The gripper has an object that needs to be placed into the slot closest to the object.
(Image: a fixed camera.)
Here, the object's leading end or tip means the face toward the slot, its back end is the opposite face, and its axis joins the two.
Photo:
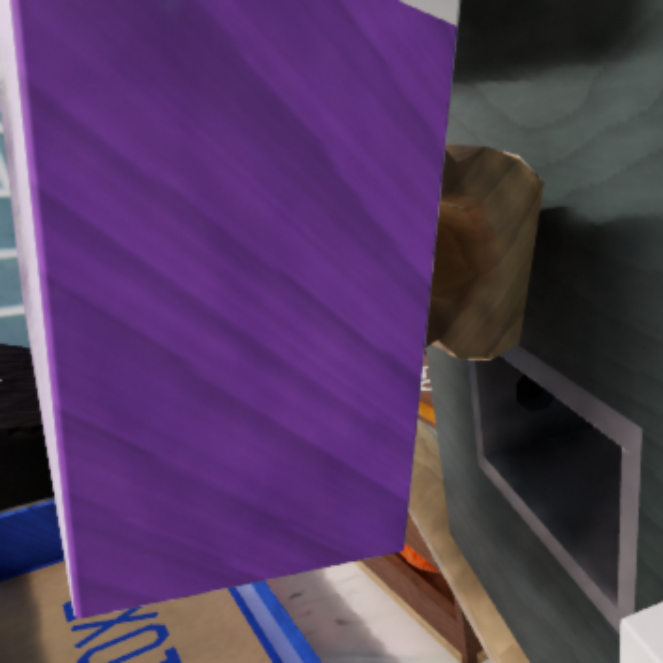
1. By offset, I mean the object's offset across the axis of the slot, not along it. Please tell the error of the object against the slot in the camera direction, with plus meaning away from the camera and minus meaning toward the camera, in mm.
-2.8 mm

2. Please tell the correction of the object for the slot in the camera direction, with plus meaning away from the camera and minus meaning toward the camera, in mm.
+2.8 mm

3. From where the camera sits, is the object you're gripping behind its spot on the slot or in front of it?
In front

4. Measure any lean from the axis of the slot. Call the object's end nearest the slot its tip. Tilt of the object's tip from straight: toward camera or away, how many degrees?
Away, 15°

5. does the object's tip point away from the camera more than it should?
yes

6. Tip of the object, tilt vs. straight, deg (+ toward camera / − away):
-15°

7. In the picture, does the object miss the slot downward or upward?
It misses upward in the picture.

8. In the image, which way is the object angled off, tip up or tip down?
Tip down

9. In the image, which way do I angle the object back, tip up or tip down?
Tip up
